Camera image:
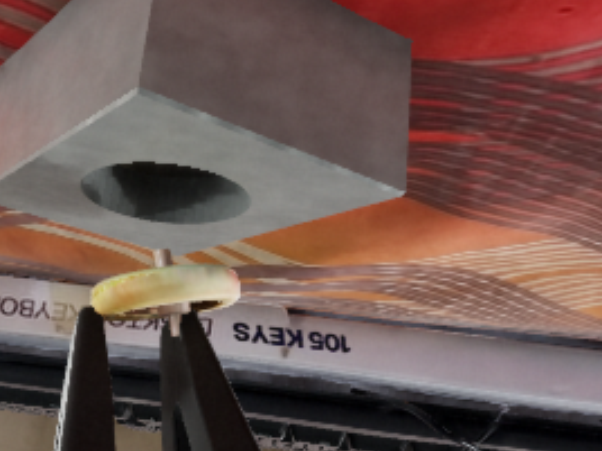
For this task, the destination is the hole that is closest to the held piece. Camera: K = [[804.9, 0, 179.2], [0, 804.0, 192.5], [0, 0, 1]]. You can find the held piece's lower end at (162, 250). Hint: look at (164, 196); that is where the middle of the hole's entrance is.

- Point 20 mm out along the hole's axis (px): (146, 321)
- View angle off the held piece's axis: 80°
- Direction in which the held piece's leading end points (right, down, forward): [-0.12, -0.96, 0.24]
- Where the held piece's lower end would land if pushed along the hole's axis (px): (167, 213)
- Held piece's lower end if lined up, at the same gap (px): (159, 236)

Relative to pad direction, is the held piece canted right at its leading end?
No

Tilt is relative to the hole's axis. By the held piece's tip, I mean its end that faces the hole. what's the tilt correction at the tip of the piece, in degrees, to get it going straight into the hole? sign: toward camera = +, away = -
-4°

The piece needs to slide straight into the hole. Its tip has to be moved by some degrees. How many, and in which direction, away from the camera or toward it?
4 degrees, away from the camera.

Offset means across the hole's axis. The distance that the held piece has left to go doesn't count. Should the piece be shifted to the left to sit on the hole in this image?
Yes

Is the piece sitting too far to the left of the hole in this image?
No

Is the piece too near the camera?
No

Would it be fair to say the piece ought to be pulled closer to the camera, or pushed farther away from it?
pulled

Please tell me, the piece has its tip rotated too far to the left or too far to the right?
Too far to the left.
